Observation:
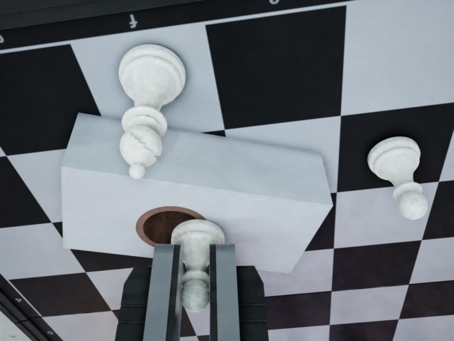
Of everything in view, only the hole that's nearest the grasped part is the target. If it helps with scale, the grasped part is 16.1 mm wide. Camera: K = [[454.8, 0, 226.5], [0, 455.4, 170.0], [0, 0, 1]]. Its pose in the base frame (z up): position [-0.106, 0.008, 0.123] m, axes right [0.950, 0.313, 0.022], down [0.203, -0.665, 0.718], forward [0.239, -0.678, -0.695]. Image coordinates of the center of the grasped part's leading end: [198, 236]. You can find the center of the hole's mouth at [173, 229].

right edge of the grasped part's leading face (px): [224, 237]
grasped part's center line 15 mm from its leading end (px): [196, 276]
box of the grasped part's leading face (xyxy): [171, 217, 224, 253]
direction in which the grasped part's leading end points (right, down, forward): [-0.01, -0.63, 0.77]
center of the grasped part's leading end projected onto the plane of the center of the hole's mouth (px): [198, 234]
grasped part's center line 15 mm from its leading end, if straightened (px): [196, 279]

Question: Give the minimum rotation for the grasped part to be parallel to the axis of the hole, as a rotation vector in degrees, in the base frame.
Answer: [6, 3, 0]

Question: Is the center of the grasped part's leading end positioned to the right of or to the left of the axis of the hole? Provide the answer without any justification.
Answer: right

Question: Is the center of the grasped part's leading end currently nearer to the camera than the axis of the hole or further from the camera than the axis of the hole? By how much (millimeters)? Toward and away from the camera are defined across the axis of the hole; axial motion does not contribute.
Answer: further, 1.8 mm

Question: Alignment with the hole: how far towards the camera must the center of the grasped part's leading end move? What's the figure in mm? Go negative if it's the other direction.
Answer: 1.8

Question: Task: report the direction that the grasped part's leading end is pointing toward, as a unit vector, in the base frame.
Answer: [0.05, -0.11, -0.99]

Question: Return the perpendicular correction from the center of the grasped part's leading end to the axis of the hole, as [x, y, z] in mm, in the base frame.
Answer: [-7.9, 0.0, 0.0]

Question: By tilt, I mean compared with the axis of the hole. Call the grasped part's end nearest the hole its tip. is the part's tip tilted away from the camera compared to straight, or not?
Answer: yes

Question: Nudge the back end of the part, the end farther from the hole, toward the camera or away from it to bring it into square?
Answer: Away from it
